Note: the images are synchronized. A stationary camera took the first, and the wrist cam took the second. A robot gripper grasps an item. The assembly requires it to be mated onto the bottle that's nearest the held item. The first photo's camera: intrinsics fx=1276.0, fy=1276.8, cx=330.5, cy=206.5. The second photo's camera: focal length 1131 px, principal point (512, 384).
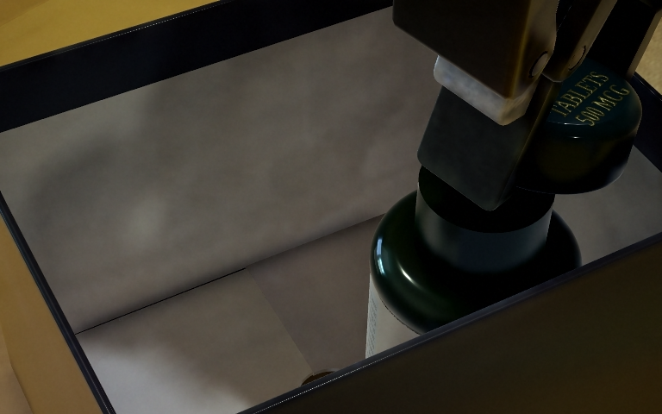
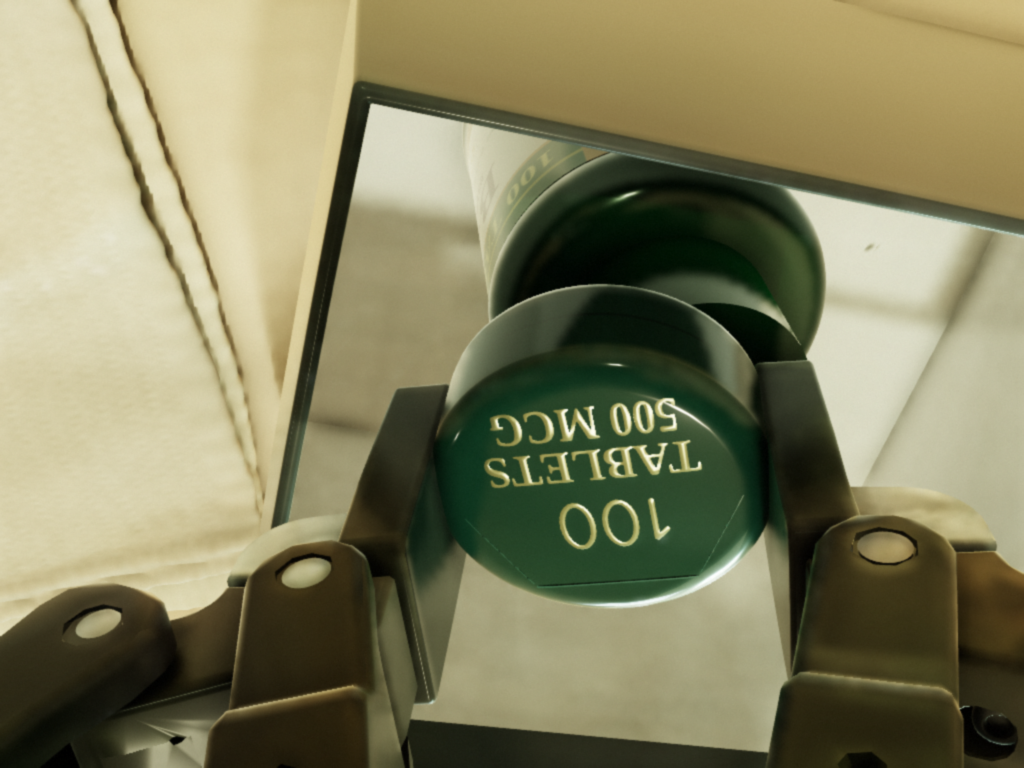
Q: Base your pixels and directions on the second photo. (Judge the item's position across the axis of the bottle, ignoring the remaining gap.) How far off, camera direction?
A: 7.1 mm too close to the camera.
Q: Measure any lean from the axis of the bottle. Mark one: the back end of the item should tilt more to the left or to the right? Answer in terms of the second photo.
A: right
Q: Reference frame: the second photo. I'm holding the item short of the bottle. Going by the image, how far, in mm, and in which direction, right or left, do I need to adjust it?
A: 11.4 mm, right
